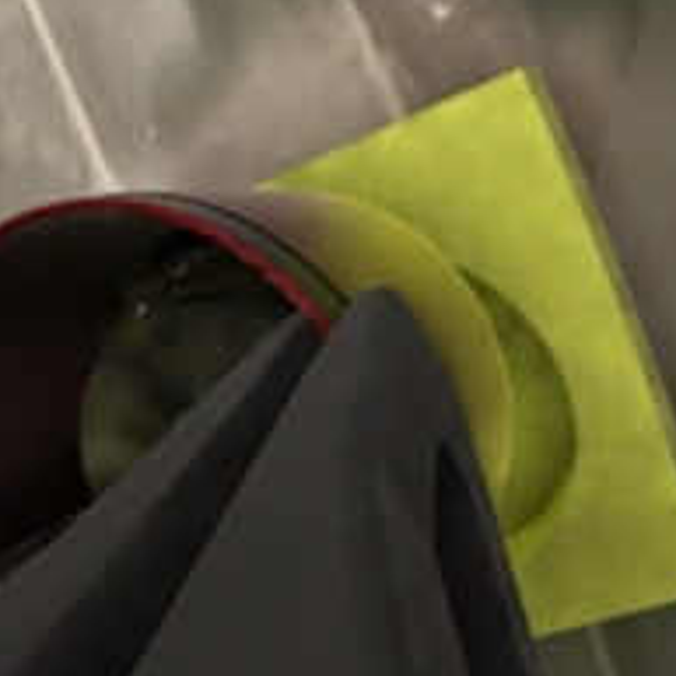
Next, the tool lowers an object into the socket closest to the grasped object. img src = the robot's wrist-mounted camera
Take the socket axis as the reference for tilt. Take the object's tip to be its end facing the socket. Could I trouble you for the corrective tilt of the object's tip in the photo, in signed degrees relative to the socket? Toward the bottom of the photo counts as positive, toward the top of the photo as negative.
-8°
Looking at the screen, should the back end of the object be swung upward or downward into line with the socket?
downward
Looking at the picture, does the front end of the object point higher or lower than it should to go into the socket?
lower
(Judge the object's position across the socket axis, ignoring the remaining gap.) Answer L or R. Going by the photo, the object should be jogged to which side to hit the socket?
R
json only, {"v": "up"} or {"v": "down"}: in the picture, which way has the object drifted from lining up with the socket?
{"v": "up"}
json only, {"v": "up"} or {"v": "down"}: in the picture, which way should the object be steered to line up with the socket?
{"v": "down"}
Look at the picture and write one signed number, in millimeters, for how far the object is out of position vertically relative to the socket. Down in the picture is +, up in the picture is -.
-12.5 mm
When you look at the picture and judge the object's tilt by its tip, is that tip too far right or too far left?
The tip is too far right.
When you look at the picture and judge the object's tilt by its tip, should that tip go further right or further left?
The tip should go further left.
